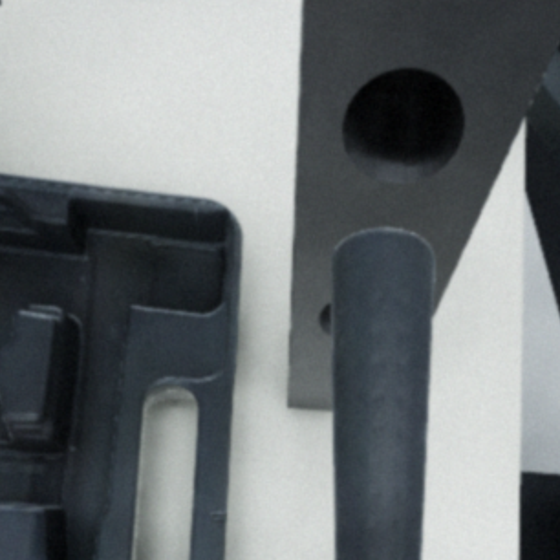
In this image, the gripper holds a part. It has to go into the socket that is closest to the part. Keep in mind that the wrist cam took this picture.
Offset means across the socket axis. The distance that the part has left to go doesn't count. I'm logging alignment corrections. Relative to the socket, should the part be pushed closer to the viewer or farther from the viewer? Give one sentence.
It should be pushed farther from the viewer.
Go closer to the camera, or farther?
Farther.
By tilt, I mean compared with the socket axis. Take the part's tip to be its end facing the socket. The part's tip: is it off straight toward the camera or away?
Toward, by 9.9°.
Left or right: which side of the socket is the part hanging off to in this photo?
left
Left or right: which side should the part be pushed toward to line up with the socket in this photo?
right
